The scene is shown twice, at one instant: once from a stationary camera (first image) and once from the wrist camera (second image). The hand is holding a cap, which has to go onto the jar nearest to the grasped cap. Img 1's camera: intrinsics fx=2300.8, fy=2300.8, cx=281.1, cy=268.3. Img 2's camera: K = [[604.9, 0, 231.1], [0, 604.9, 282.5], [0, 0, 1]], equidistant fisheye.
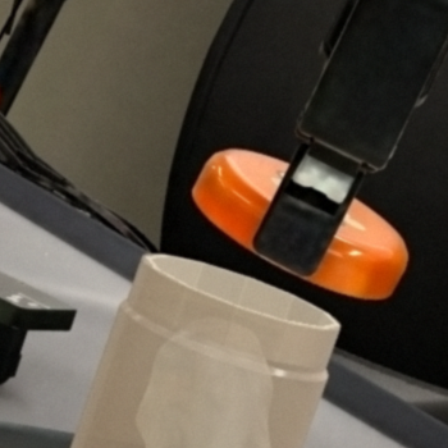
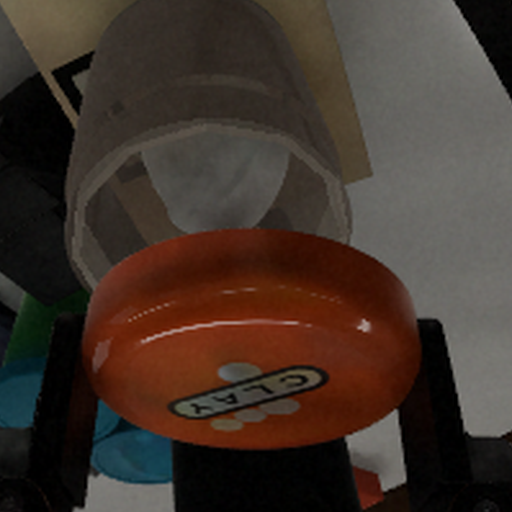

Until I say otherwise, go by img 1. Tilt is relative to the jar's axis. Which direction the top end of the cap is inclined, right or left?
It is inclined to the right.
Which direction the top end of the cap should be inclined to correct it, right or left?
It should be inclined to the left.
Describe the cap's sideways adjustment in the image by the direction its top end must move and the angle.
Left, 8°
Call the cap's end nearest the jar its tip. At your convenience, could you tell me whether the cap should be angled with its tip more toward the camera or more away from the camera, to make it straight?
Toward
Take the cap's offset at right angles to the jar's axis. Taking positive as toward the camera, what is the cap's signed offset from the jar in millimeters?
-7.0 mm
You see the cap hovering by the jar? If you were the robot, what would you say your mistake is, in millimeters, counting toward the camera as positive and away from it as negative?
-7.0 mm
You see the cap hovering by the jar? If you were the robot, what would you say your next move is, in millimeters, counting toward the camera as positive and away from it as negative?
+7.0 mm
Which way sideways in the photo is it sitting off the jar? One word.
right
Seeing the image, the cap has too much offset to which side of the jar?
The right
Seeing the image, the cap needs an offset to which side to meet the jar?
The left
